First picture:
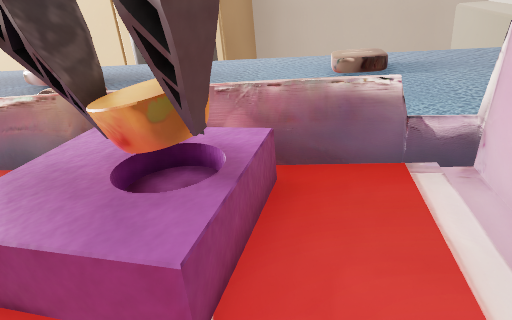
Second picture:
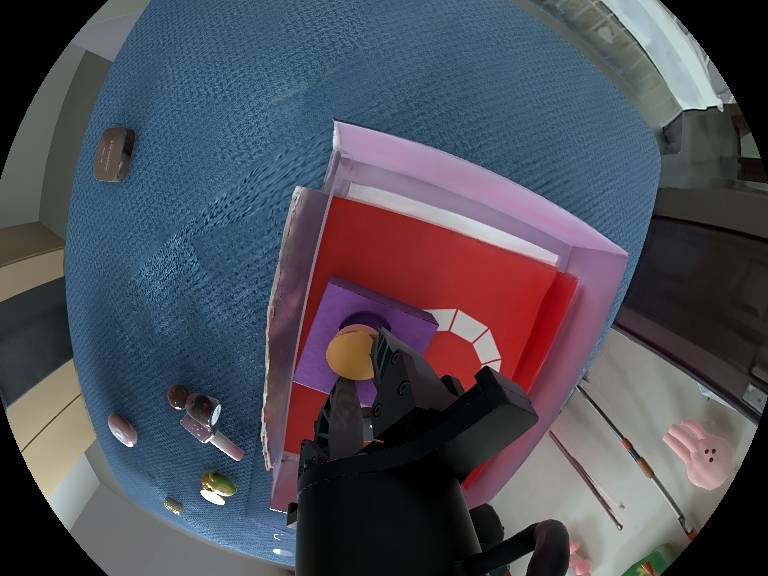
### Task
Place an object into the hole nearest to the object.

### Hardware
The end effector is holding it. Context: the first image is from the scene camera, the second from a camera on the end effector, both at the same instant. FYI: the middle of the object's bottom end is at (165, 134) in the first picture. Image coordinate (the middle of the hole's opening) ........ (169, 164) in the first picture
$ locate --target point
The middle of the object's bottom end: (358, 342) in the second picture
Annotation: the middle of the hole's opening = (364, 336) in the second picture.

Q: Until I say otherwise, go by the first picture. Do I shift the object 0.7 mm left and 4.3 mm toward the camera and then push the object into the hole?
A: No. Tilt the object's tail end 8 deg right and 4 deg toward the camera, pivoting on its leading end. Then make that move, and push it straight in.
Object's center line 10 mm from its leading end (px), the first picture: (155, 107)
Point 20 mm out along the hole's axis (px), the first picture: (157, 108)
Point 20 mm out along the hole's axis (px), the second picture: (365, 350)
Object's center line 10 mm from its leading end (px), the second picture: (358, 351)
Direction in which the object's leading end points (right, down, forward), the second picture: [-0.04, -0.41, 0.91]
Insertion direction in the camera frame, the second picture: [-0.08, -0.27, 0.96]
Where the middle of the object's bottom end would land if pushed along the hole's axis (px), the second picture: (358, 336)
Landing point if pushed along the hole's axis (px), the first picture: (170, 159)
